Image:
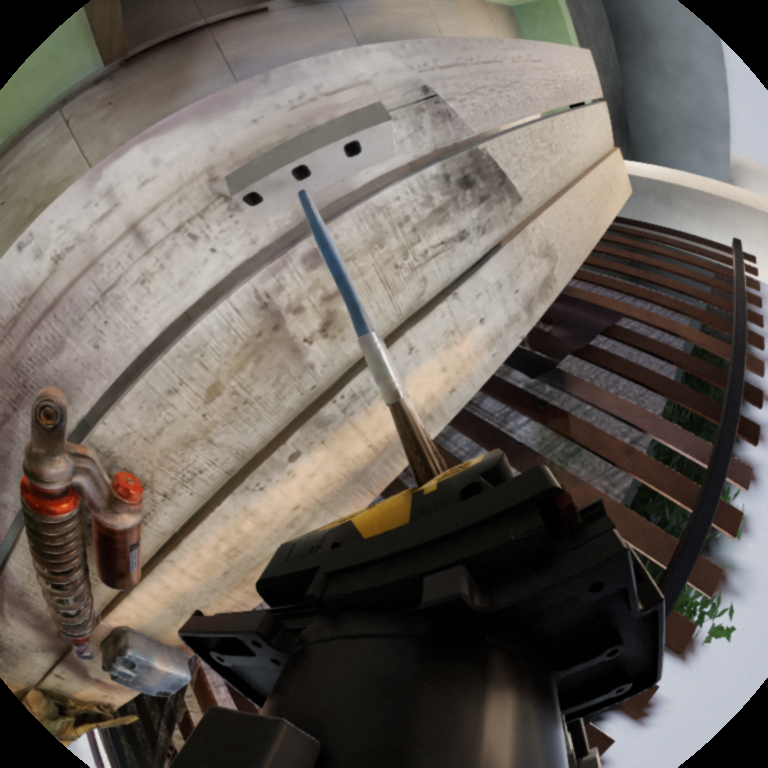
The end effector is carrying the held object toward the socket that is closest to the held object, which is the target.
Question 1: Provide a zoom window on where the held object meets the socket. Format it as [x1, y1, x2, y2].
[260, 150, 360, 250]
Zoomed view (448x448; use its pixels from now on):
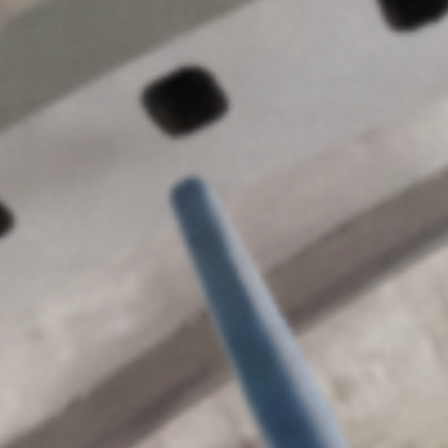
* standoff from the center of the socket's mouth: 10.6 mm
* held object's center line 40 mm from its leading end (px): [285, 398]
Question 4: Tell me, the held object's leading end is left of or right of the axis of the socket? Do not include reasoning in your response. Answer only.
left
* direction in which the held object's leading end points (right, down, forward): [-0.41, -0.90, 0.11]
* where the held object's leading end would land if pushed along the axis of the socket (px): [159, 125]
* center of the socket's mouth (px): [185, 102]
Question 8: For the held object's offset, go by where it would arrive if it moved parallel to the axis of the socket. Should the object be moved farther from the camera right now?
No
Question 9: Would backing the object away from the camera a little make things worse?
Yes
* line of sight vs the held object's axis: 47°
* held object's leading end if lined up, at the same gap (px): [211, 160]
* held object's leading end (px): [184, 183]
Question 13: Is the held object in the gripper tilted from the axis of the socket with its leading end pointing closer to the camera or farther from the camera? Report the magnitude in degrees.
farther, 12°
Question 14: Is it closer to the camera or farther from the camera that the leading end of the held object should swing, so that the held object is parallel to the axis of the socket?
closer
